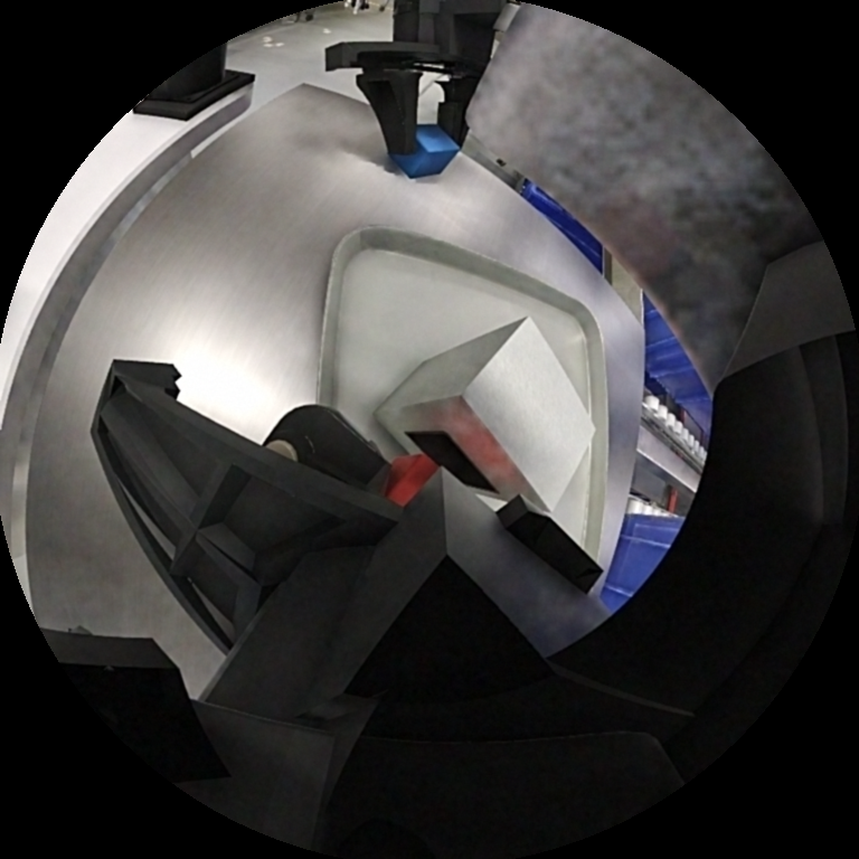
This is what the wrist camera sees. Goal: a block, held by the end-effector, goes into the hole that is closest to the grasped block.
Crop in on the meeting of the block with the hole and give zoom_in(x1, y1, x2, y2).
zoom_in(390, 390, 550, 550)
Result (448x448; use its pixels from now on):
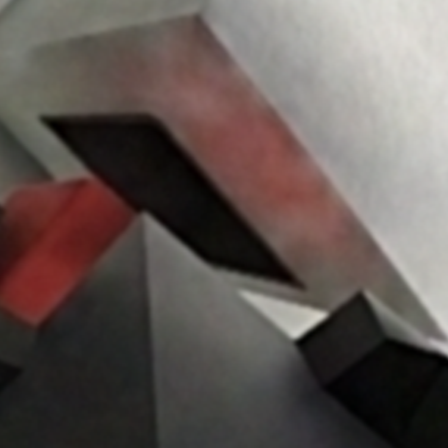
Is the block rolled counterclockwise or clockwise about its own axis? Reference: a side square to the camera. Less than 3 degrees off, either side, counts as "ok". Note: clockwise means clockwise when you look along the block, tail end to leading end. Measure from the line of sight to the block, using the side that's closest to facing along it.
clockwise
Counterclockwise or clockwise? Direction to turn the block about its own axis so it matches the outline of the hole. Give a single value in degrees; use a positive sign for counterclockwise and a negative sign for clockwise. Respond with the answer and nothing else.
-9.0
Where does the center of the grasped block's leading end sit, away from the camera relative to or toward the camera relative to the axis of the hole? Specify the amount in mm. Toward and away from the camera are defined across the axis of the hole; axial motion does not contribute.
toward, 4 mm
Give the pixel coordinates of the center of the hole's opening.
(163,198)
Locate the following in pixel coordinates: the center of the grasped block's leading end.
(132,252)
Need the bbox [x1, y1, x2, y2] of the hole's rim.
[44, 121, 297, 284]
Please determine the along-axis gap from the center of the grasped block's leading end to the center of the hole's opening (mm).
11 mm
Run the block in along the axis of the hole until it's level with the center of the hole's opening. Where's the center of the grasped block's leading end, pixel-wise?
(175,199)
